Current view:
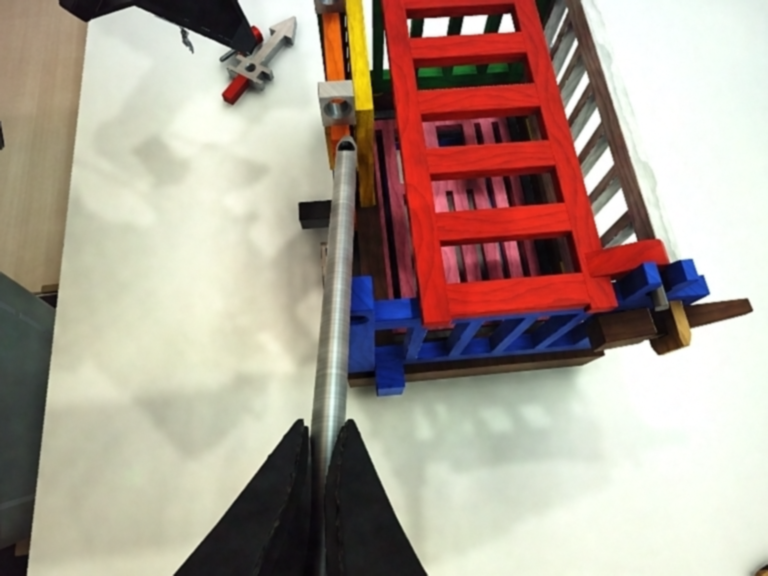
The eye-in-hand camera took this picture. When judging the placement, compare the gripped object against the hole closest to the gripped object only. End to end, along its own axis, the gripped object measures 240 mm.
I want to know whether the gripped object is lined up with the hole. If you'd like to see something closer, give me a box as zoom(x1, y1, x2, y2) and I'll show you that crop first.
zoom(250, 60, 400, 210)
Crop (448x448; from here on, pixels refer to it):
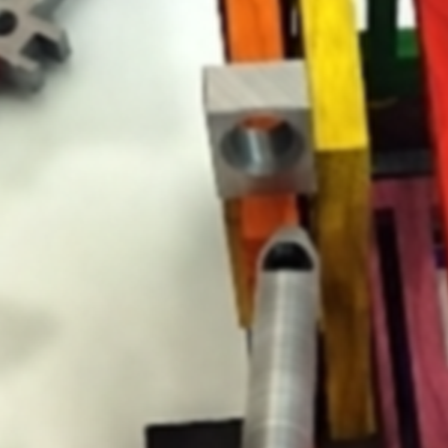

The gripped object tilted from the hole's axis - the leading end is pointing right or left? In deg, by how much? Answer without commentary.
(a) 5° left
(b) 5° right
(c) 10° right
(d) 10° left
b

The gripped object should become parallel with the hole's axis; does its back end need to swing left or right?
right

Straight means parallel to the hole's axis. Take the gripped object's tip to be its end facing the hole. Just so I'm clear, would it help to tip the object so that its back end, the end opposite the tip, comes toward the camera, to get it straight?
No
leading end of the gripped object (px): (291, 238)
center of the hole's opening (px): (262, 146)
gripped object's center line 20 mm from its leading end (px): (284, 330)
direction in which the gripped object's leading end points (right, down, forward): [-0.01, -0.76, 0.65]
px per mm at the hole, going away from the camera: 5.2
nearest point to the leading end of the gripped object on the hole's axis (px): (269, 239)
